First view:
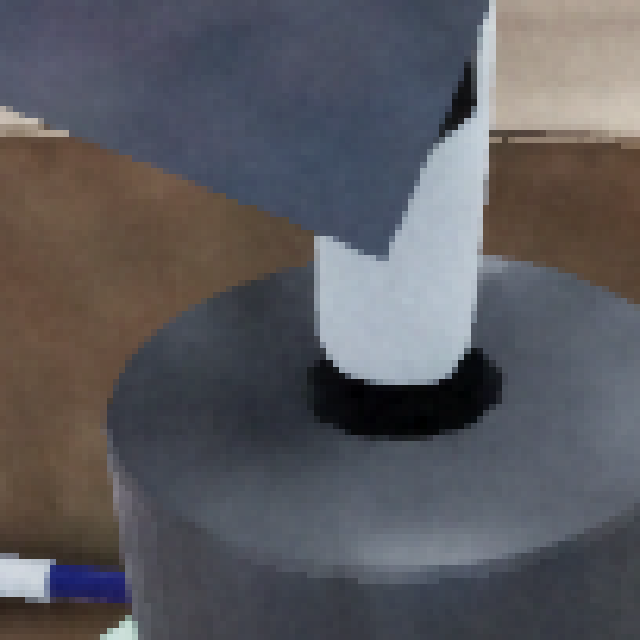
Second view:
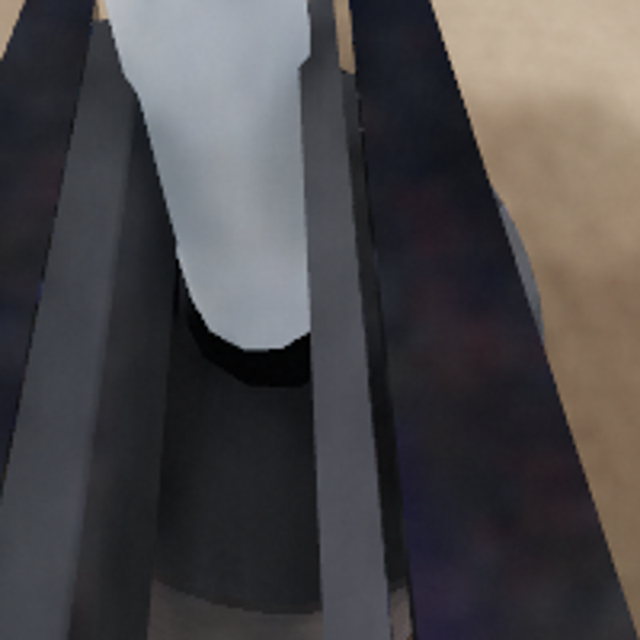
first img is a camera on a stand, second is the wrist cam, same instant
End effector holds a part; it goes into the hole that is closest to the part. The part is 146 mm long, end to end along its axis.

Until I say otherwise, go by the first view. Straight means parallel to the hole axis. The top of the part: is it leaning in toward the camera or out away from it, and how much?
Out away from the camera, 10 degrees
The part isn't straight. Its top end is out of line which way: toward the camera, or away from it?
away
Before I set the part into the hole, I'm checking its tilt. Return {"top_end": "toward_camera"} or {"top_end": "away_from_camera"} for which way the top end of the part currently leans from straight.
{"top_end": "away_from_camera"}
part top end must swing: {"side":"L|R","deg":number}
{"side":"L","deg":6}
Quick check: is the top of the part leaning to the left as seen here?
No.
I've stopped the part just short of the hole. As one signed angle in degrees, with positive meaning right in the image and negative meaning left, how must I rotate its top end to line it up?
-6°
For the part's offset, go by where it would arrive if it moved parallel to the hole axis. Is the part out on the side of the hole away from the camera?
Yes
